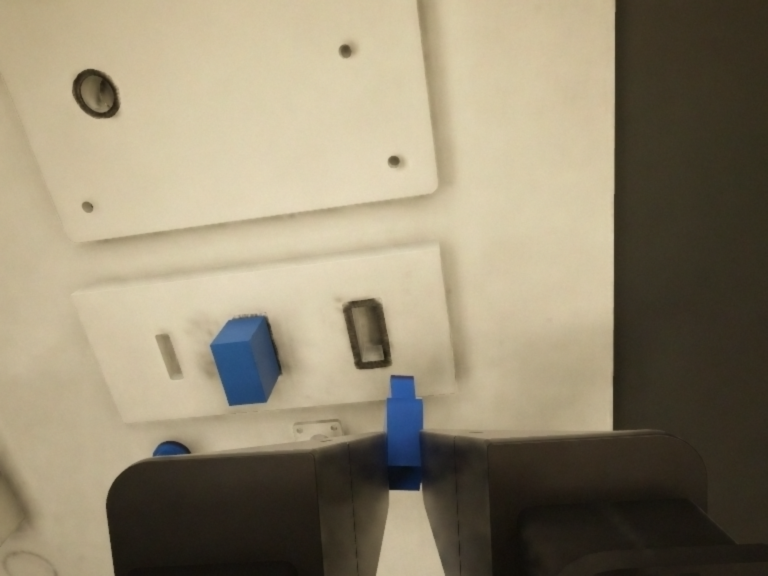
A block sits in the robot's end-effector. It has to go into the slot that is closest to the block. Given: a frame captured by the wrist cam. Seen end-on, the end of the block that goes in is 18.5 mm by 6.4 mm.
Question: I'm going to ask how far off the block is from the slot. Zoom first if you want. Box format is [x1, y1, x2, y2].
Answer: [270, 230, 560, 520]
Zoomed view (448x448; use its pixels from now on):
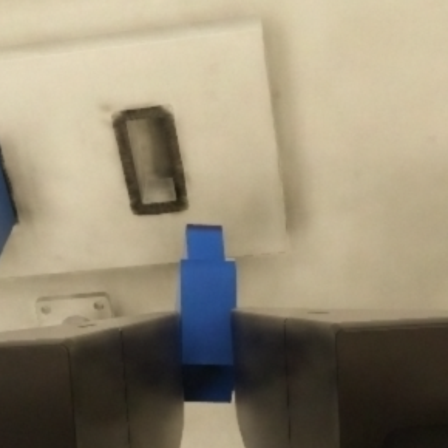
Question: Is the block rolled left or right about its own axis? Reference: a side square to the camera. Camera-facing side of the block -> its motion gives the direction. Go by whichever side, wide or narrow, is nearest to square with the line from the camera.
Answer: right
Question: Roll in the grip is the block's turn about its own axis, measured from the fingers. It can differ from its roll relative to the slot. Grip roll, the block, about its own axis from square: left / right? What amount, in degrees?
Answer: right, 8.0°
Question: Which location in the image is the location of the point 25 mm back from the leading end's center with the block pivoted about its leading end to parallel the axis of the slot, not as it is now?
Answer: [192, 353]
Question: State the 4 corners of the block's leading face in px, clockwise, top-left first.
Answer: [186, 223], [222, 225], [211, 295], [178, 294]
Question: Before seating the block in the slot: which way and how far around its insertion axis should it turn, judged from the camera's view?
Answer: counterclockwise 13.7°
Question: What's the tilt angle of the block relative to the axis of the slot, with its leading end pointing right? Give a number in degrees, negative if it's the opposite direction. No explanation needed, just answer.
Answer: -6.6
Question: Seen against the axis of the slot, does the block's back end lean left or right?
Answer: right
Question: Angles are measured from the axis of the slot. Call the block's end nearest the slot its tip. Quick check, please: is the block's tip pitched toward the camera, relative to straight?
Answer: Yes
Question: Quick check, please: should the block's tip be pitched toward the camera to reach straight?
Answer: No
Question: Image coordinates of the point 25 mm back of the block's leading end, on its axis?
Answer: [206, 375]
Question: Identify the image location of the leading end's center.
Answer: [199, 260]
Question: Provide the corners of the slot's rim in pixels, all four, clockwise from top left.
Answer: [124, 120], [161, 116], [177, 202], [141, 206]
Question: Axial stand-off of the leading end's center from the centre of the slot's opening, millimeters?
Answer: 17 mm
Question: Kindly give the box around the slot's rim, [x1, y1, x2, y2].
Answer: [124, 116, 177, 206]
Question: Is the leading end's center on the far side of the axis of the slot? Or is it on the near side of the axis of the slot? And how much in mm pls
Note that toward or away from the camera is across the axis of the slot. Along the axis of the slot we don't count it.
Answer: far side, 10 mm
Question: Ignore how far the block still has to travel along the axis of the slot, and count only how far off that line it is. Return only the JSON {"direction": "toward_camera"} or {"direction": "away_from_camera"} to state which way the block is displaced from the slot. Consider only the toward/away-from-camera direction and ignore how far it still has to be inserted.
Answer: {"direction": "away_from_camera"}
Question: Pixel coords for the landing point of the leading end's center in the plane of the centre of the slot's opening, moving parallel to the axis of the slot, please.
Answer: [203, 212]
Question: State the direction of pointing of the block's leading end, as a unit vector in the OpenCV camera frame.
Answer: [-0.02, -0.57, 0.82]
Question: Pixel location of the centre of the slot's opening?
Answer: [151, 162]
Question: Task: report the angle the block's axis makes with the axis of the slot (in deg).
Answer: 12.7°
